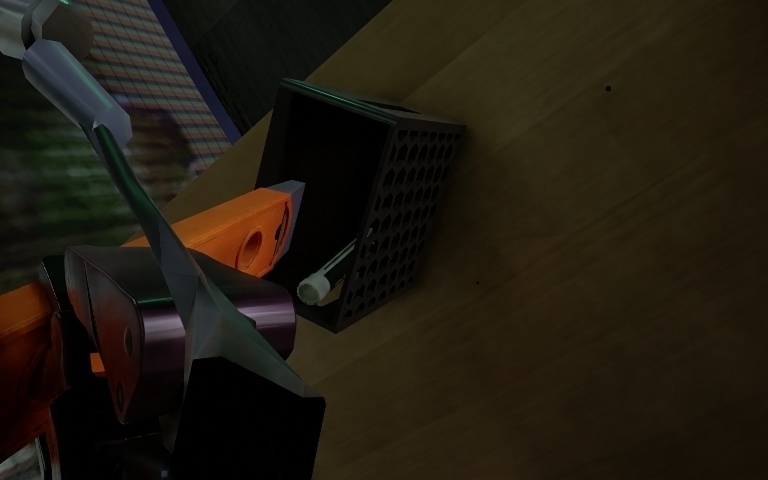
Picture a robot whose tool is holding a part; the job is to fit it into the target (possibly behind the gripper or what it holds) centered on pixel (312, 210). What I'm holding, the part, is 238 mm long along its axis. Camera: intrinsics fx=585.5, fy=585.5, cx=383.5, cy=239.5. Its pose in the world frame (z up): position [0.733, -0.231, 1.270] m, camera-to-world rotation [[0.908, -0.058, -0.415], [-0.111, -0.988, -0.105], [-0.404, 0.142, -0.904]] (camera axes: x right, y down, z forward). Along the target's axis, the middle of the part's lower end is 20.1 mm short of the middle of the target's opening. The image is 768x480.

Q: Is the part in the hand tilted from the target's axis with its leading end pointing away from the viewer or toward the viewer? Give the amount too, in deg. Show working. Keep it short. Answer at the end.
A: Leading end at (290, 215)
50 mm back along its center line: (250, 239)
If it were straight, that would be at (233, 226)
The difference has a component of 12.0 px toward the viewer
At about 1.66 px/mm, that's 12.0 / 1.66 = 7.2 mm
Its rear end leans asin(7.2 / 50) = 8° that way, so its leading end points away from the viewer
Final answer: Away, 8°

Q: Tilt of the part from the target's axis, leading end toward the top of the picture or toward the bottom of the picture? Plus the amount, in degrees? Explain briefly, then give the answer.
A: Leading end at (290, 215)
50 mm back along its center line: (250, 239)
If it were straight, that would be at (233, 226)
The difference has a component of 15.8 px toward the bottom of the picture
At about 2.06 px/mm, that's 15.8 / 2.06 = 7.7 mm
Its rear end leans asin(7.7 / 50) = 9° that way, so its leading end points toward the top of the picture
Final answer: Up, 9°

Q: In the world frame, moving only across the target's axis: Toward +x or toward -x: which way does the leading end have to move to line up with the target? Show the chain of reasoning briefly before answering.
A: Move toward the bottom of the picture ≈ -0.3 mm, along [0.08, -1.00, 0.00]
Move away from the viewer ≈ -2.7 mm, along [-1.00, -0.08, 0.00]
x: -0.3 × 0.08 + -2.7 × -1.0 = 2.7 mm
Final answer: +x

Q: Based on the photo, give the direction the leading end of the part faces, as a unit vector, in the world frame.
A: [-0.16, 0.14, -0.98]

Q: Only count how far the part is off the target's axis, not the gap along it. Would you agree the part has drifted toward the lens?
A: No

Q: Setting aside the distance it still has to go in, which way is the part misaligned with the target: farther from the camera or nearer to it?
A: Farther
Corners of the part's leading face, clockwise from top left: (291, 177), (306, 183), (288, 251), (274, 246)
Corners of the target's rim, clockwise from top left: (293, 91), (390, 124), (330, 326), (245, 283)
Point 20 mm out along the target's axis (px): (294, 214)
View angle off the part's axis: 27°
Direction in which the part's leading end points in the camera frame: [0.24, -0.27, 0.93]
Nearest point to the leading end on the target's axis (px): (293, 214)
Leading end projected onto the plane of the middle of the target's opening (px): (308, 211)
